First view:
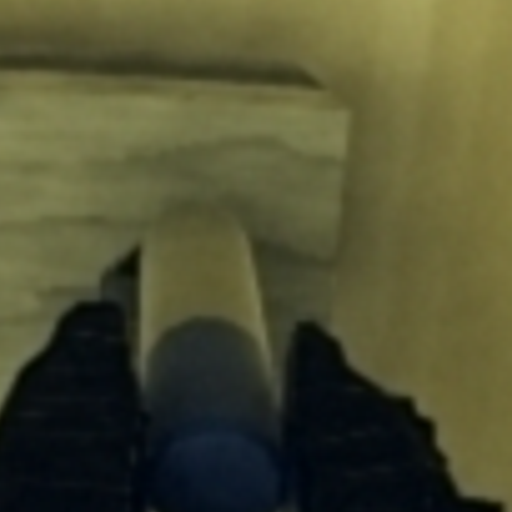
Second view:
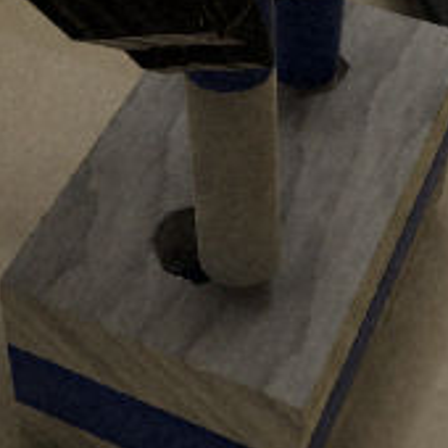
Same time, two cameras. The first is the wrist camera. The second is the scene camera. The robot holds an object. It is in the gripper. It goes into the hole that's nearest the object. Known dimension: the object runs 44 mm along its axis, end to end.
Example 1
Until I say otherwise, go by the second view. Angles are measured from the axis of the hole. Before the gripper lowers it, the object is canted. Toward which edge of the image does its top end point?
Left
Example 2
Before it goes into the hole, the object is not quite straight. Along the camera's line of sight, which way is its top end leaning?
Away from the camera
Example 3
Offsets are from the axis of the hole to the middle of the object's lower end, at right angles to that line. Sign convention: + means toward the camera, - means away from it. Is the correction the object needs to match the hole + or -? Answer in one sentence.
The correction is -.
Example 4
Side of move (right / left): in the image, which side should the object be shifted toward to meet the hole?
Left
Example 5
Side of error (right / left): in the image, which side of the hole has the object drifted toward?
Right
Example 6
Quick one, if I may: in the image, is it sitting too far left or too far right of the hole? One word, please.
right
